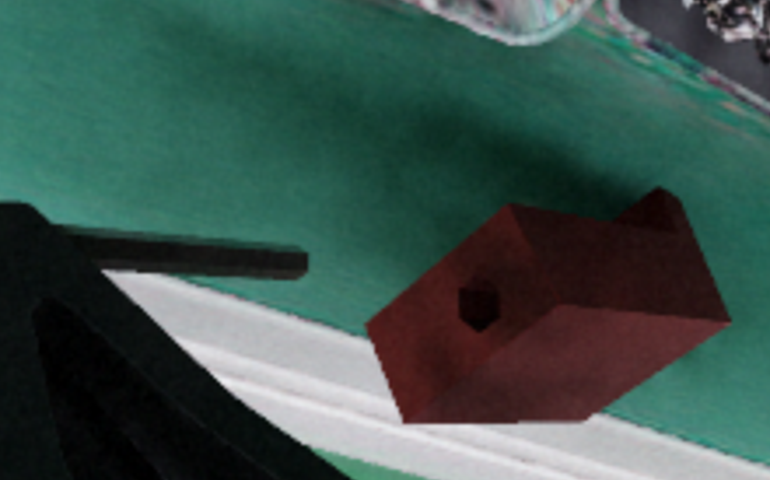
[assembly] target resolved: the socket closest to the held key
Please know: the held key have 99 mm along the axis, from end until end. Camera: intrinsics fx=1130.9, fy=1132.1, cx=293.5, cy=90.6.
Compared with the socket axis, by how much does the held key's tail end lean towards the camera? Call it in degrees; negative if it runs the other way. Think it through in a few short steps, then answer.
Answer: If it were straight, the held key would be seen about 48° from end-on
It's seen about 39° from end-on
Its tail end leans 48 - 39 = 9° nearer to the camera, so its leading end points further from the camera
Answer: +9
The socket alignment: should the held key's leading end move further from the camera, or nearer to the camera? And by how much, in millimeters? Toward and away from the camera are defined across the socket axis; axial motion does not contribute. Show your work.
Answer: Leading end at (297, 263), socket at (478, 302)
Gap along the axis ≈ 32.5 mm
Pushed straight in, it lands at (438, 279)
Its miss has a component of 41.7 px further from the camera
Scale that way ≈ 4.61 px/mm
Offset = 41.7 / 4.61 = 9.0 mm
Answer: Nearer, 9.0 mm
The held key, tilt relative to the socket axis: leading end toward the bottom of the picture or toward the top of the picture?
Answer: Up
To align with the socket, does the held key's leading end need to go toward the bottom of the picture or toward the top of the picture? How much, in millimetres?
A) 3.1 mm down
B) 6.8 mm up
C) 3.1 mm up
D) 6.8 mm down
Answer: A
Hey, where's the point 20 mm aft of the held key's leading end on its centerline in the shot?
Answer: (205, 256)
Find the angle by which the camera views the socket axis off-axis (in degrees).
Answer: 39 deg
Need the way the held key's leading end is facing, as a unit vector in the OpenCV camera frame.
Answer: [0.64, 0.16, 0.76]
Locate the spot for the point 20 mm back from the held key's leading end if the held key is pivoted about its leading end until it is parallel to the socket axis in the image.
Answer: (191, 250)
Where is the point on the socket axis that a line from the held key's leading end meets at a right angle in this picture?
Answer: (335, 288)
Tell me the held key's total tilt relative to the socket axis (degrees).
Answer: 9 deg
